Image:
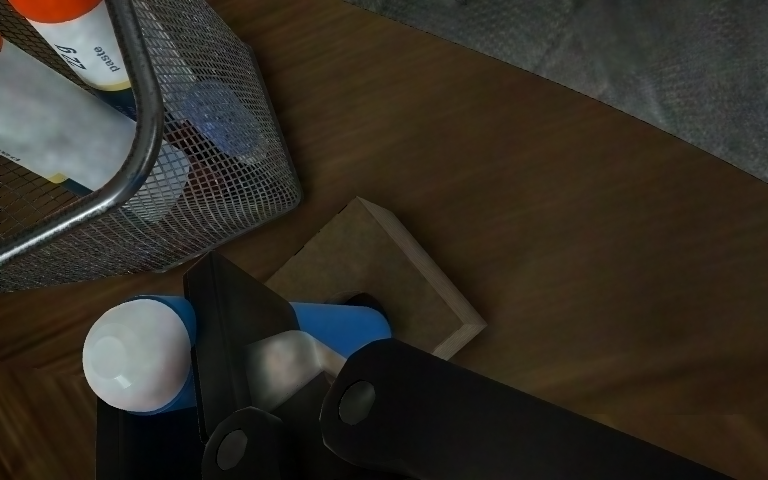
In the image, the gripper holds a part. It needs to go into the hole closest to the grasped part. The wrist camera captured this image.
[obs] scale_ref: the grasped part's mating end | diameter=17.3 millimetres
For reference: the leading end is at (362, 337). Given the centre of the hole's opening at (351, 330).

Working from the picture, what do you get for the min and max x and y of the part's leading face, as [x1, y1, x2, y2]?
[333, 306, 392, 369]

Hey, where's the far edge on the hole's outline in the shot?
(313, 331)

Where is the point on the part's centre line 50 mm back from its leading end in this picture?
(280, 344)

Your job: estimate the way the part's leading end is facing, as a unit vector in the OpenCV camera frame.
[0.32, 0.09, 0.94]

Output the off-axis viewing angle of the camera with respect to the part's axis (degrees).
20.2°

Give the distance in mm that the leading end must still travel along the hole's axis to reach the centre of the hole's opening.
4.1 mm

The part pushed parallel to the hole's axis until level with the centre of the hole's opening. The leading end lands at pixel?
(367, 337)

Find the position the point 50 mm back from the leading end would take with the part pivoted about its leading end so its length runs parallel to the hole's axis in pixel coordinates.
(279, 340)

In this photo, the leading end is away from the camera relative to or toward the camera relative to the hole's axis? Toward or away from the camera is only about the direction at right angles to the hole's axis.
Toward

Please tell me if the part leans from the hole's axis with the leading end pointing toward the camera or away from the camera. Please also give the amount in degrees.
Away, 0.5°

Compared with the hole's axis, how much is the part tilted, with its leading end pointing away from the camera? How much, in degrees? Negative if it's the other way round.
+0.5

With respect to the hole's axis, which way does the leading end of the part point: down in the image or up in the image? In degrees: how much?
Up, 0.9°
